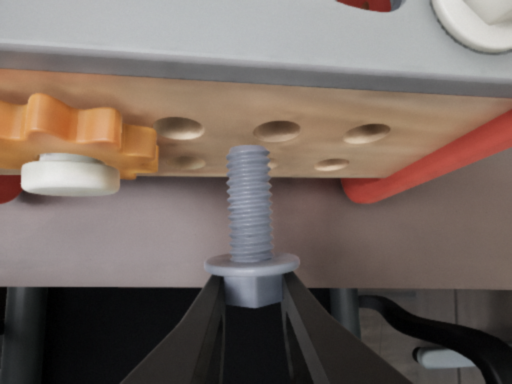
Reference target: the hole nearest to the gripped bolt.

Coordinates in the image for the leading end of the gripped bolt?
[249, 148]
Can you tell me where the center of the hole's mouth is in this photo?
[276, 131]
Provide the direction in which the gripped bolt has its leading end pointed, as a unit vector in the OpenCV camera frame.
[-0.04, -1.00, 0.05]
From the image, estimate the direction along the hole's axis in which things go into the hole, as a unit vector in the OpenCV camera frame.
[-0.04, -0.97, 0.26]
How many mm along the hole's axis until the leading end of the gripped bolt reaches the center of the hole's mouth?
7 mm
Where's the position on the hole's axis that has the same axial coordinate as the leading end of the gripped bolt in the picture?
[277, 149]
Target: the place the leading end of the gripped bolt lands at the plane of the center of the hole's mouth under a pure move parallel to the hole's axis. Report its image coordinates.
[248, 130]
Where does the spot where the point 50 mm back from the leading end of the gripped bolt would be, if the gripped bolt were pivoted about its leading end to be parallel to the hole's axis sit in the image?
[254, 297]
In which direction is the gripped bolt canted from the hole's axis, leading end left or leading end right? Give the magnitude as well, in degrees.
Right, 0.5 deg
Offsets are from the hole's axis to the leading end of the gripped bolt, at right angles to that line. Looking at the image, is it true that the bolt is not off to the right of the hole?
Yes
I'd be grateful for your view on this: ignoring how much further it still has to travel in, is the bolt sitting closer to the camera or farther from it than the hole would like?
closer
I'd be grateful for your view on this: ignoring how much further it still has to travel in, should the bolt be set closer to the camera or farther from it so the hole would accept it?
farther
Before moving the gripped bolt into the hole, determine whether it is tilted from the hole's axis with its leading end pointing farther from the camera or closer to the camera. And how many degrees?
Closer, 11.9 deg
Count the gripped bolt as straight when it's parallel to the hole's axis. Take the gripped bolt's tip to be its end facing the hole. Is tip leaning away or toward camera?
toward
